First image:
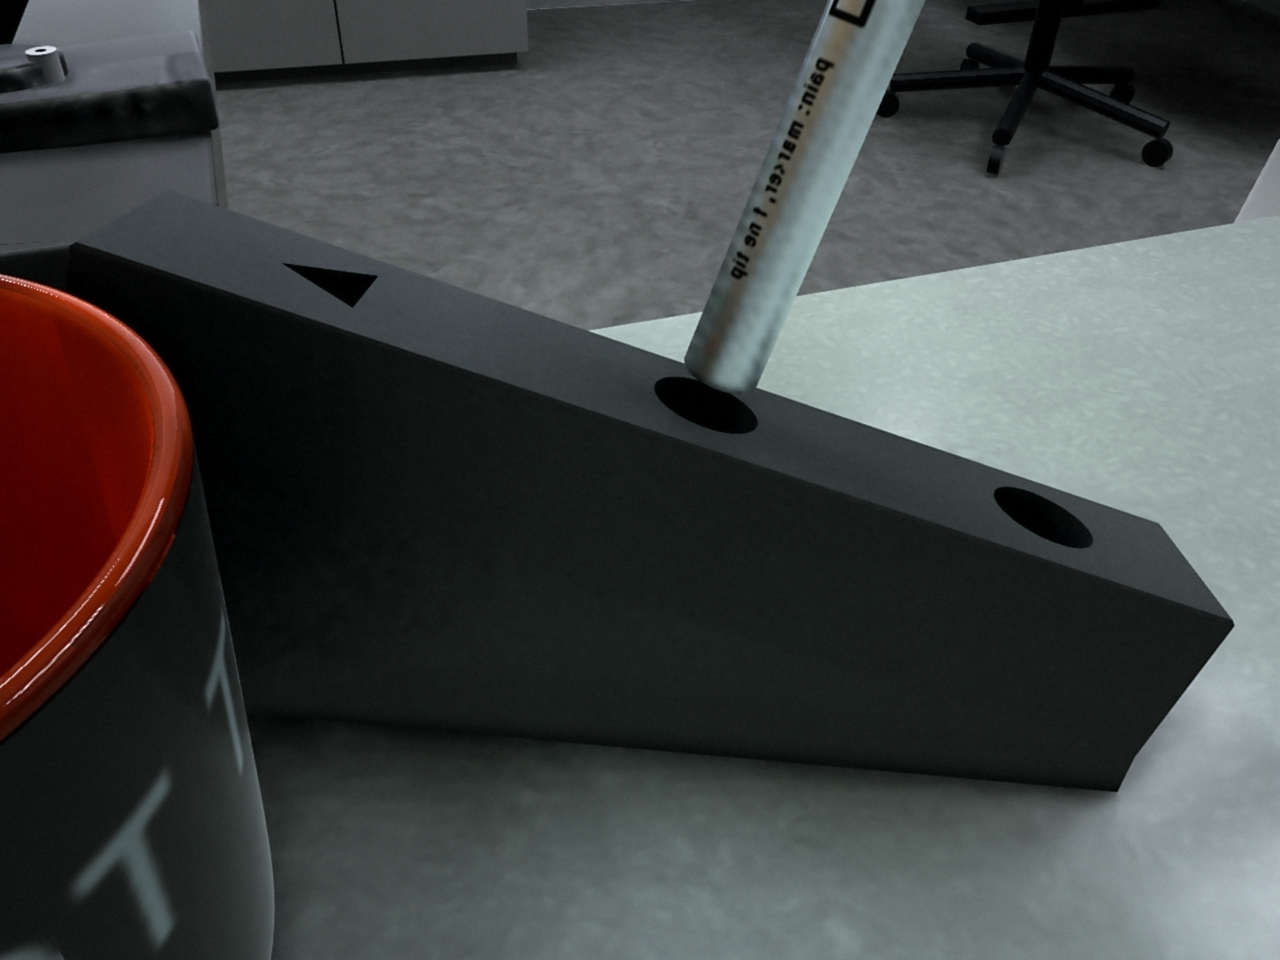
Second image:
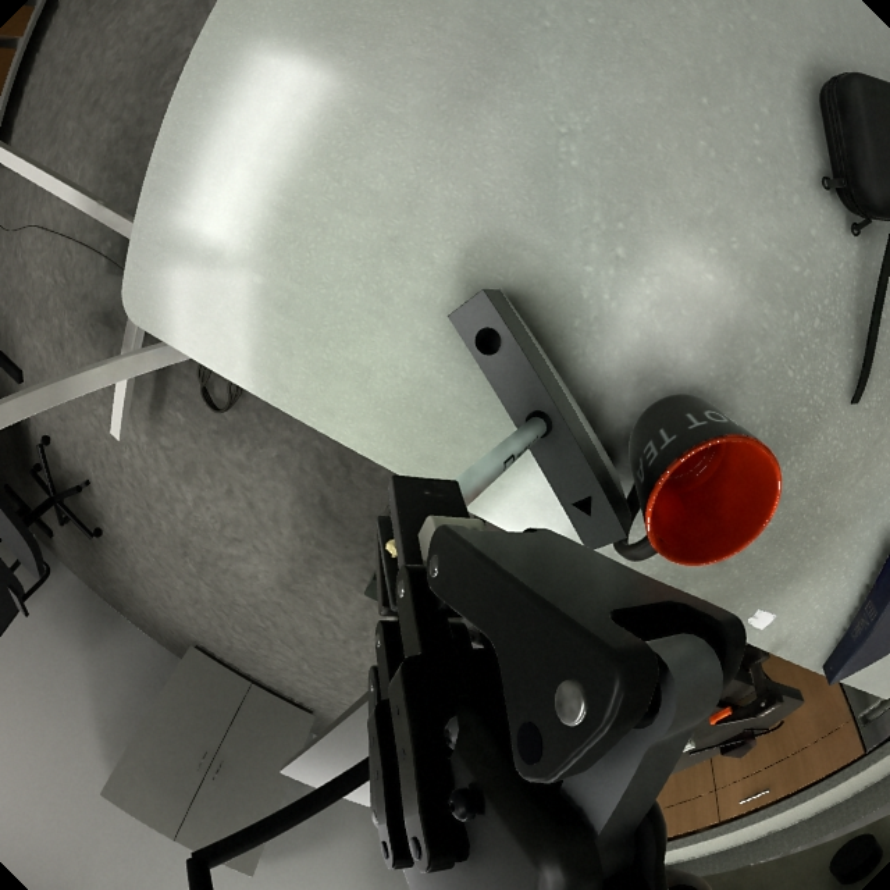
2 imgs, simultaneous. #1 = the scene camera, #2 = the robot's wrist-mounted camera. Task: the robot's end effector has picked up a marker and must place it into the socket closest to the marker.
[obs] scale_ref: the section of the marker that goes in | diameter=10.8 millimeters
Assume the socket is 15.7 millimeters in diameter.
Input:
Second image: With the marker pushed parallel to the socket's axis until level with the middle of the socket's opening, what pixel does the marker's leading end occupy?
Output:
(539, 423)
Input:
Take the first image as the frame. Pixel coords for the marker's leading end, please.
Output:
(717, 378)
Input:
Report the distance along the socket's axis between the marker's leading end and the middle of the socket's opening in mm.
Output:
4.5 mm
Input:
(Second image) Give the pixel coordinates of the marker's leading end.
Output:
(537, 426)
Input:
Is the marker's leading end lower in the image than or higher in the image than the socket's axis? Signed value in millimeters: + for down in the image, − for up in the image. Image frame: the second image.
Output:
-0.4
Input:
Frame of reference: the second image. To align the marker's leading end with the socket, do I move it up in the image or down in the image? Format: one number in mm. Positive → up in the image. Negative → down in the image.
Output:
-0.4
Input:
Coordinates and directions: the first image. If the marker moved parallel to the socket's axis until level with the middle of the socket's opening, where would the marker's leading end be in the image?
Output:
(706, 406)
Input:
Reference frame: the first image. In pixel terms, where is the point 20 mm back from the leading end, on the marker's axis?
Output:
(773, 244)
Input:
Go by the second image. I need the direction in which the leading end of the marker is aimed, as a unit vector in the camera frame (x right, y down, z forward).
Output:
[0.51, -0.32, 0.80]
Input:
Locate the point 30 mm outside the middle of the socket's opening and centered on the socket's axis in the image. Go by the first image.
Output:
(788, 204)
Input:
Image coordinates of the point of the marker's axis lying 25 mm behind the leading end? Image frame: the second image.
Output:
(521, 440)
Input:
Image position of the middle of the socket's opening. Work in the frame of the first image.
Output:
(706, 404)
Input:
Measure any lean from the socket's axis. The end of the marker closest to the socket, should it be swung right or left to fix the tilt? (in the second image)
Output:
It should be swung left.
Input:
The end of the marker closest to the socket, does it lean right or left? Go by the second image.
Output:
It leans right.
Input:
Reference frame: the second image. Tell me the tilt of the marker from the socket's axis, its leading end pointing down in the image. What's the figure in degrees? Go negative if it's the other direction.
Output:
-1
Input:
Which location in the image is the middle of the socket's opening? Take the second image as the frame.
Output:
(538, 424)
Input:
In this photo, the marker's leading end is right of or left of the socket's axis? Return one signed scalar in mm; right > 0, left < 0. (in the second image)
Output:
+0.6
